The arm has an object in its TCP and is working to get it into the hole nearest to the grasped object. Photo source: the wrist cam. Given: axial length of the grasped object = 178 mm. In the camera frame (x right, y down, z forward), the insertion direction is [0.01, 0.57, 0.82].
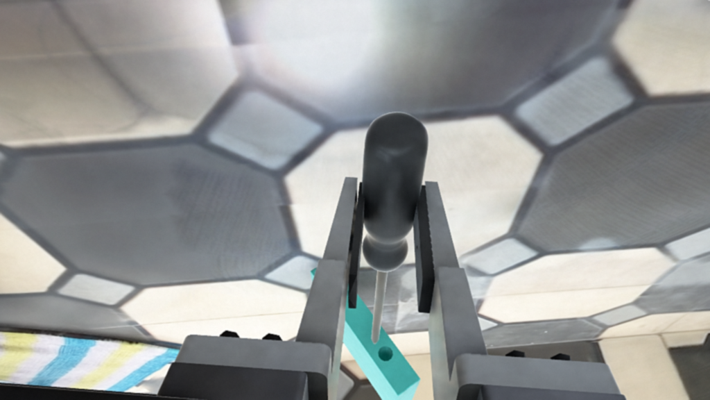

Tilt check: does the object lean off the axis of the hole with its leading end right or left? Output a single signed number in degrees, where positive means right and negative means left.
-0.5
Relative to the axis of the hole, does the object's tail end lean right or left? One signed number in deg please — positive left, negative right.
-0.5
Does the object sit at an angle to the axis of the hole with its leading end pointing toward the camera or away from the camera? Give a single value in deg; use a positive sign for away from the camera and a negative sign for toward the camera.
-0.3
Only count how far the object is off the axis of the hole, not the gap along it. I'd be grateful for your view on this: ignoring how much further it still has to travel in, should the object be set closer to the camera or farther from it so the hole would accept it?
farther
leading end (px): x=374, y=343
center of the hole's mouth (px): x=385, y=353
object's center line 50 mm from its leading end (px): x=378, y=310
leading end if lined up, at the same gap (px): x=387, y=341
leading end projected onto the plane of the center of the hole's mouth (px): x=373, y=355
